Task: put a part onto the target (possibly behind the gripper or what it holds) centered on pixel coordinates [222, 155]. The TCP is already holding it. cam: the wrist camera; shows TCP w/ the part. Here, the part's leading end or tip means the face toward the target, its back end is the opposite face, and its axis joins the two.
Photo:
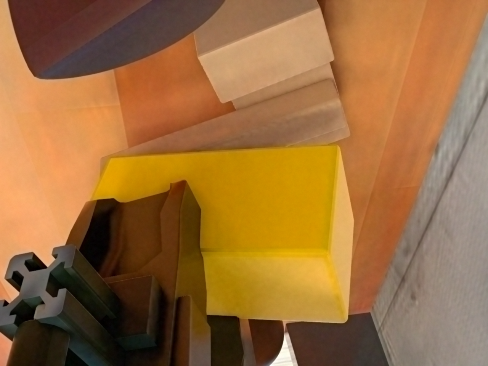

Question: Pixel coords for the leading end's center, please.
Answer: [232, 187]

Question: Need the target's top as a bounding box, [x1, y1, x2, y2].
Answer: [98, 98, 348, 206]

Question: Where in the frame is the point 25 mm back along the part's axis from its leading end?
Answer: [211, 271]

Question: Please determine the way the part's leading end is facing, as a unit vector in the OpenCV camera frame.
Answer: [0.18, -0.77, 0.62]

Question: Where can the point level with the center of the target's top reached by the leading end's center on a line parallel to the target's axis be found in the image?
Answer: [226, 155]

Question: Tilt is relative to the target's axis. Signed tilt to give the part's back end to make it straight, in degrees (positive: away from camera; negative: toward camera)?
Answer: -2°

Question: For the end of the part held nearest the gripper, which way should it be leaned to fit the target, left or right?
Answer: right

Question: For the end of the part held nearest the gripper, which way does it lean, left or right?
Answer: left

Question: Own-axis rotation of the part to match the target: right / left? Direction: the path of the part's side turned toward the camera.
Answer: left

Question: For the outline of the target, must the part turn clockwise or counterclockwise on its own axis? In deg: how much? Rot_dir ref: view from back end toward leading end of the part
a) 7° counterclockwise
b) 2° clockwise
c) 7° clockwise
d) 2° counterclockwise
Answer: d
